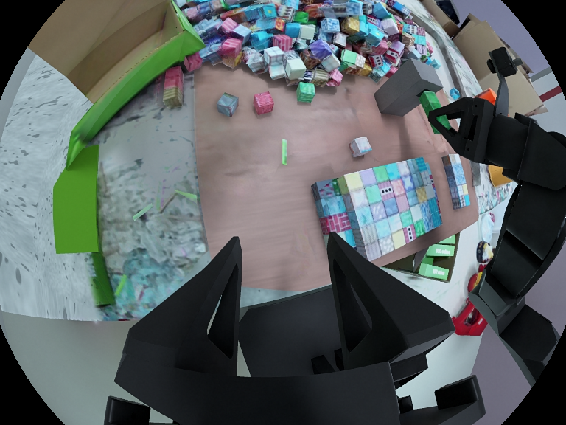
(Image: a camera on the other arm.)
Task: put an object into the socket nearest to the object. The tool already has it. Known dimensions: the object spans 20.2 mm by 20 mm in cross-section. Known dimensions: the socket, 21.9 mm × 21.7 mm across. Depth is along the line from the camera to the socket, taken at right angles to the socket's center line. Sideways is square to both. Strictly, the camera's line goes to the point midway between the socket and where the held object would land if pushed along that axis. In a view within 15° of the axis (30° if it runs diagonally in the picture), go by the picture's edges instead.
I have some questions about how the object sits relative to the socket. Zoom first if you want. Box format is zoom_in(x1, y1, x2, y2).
zoom_in(370, 50, 470, 150)
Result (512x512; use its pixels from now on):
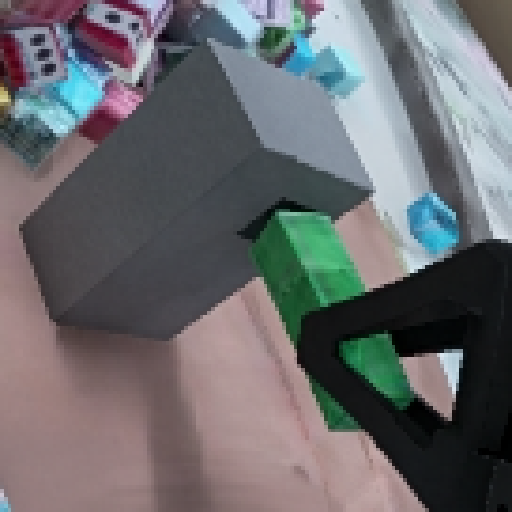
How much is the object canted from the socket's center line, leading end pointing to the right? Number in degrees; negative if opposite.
-4
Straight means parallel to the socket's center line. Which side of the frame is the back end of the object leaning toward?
Right
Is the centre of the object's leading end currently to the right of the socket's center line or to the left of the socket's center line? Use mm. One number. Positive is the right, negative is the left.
0.8
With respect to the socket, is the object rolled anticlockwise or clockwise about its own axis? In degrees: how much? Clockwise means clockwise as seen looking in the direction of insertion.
Unclear from this view: somewhere between 8 deg anticlockwise and 36 deg anticlockwise. I'd look again from closer, or from another side.
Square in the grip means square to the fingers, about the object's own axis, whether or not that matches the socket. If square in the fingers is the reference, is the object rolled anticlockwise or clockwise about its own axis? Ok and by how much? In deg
Unclear from this view: probably between 1 deg anticlockwise and 28 deg anticlockwise. A closer look or another angle would help.
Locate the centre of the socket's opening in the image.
[281, 224]
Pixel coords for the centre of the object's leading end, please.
[287, 232]
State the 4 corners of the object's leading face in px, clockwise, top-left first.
[274, 209], [328, 213], [299, 253], [247, 251]
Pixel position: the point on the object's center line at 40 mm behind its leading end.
[344, 350]
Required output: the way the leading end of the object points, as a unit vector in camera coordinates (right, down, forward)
[-0.14, -0.98, 0.16]
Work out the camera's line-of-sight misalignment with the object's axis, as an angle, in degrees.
60 deg
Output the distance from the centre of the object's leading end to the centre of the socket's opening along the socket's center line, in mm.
2.8 mm
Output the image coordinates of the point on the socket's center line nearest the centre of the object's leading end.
[285, 232]
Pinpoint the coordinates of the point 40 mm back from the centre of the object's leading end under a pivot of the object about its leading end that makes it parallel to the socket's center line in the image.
[336, 356]
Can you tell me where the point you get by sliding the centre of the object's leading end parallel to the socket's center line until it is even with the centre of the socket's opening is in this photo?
[284, 224]
